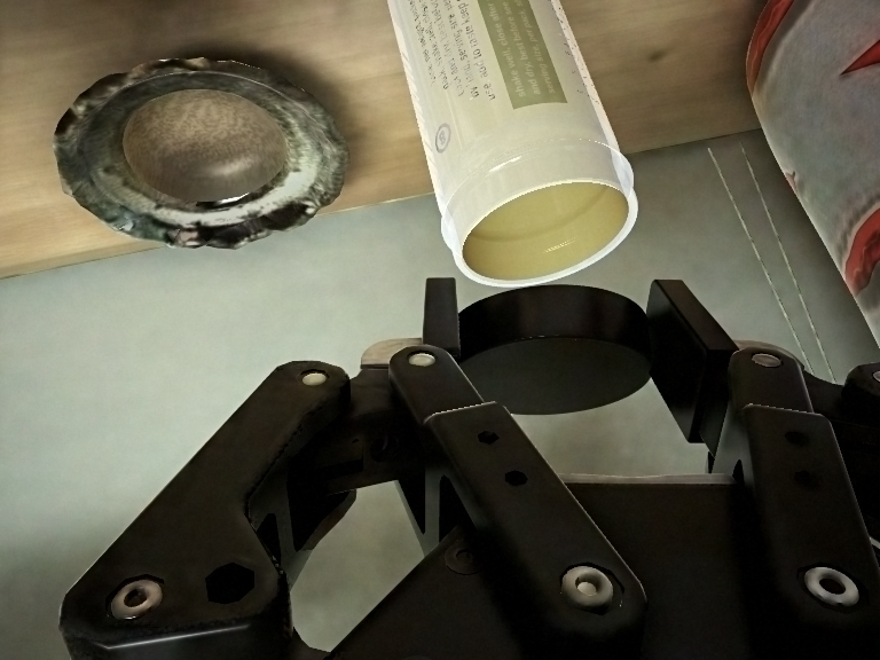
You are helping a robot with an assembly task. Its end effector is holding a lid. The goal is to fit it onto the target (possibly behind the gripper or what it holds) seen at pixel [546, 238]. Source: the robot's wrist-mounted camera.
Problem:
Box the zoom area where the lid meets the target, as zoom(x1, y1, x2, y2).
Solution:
zoom(400, 100, 750, 450)
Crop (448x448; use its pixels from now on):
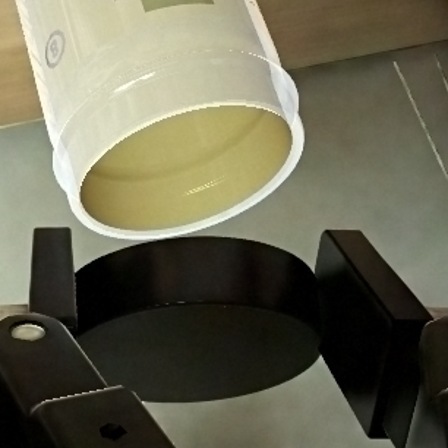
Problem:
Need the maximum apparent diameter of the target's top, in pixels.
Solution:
248 px
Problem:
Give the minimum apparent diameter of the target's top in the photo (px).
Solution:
123 px
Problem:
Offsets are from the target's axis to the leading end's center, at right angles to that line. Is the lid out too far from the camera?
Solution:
Yes
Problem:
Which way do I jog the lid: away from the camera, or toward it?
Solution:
toward
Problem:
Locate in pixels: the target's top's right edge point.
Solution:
(307, 138)
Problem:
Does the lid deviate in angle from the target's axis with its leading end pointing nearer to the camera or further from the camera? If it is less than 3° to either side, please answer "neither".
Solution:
Further
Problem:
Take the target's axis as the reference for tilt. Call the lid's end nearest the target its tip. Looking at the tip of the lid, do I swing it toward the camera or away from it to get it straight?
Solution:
Toward
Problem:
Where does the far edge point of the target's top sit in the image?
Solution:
(201, 230)
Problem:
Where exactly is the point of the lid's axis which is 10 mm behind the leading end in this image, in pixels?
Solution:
(188, 346)
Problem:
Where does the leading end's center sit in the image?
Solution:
(185, 300)
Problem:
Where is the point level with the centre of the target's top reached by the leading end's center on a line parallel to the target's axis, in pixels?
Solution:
(163, 228)
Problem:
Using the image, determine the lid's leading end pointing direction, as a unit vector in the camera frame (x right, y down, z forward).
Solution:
[0.00, -0.89, 0.45]
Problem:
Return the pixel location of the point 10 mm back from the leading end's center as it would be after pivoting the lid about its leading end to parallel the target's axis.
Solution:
(198, 345)
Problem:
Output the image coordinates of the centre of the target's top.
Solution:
(187, 177)
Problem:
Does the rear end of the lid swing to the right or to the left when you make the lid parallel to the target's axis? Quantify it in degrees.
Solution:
Right, 11°
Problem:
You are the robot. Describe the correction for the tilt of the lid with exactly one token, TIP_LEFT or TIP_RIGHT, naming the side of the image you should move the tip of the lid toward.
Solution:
TIP_LEFT
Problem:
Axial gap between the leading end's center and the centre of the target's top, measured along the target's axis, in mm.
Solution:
16.9 mm
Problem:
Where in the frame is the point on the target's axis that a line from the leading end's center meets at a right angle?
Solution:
(212, 254)
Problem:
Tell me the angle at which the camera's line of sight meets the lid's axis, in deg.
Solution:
64°
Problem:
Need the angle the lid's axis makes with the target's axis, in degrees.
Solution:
12°
